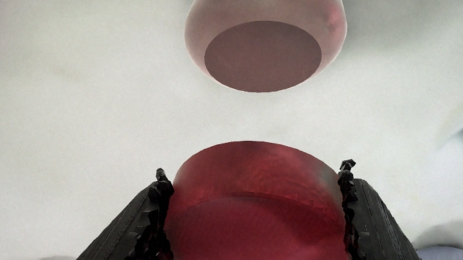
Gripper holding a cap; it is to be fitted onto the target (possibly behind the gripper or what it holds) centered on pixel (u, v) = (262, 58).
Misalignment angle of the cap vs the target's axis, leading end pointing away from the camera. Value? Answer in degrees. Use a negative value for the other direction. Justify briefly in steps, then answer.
Leading end at (259, 196)
10 mm back along its center line: (255, 236)
If it were straight, that would be at (257, 236)
The difference has a component of 0.4 px away from the camera
At about 3.61 px/mm, that's 0.4 / 3.61 = 0.1 mm
Its back end leans asin(0.1 / 10) = 1° that way, so its leading end points toward the camera
So: -1
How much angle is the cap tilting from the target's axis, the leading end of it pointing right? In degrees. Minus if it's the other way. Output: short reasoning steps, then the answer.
Leading end at (259, 196)
10 mm back along its center line: (255, 236)
If it were straight, that would be at (257, 236)
The difference has a component of 2.0 px left
At about 5.45 px/mm, that's 2.0 / 5.45 = 0.4 mm
Its back end leans asin(0.4 / 10) = 2° that way, so its leading end points right
So: 2
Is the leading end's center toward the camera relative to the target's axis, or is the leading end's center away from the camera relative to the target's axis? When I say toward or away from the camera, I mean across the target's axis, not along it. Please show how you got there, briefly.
Leading end at (259, 196), target at (262, 58)
Gap along the axis ≈ 36.7 mm
Pushed straight on, it lands at (263, 89)
Its miss has a component of 31.3 px away from the camera
Scale that way ≈ 3.44 px/mm
Offset = 31.3 / 3.44 = 9.1 mm
So: Away
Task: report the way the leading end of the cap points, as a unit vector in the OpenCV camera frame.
[0.09, -0.62, 0.78]
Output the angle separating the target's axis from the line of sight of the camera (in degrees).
32°
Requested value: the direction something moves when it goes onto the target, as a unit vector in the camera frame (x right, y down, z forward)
[0.06, -0.61, 0.79]
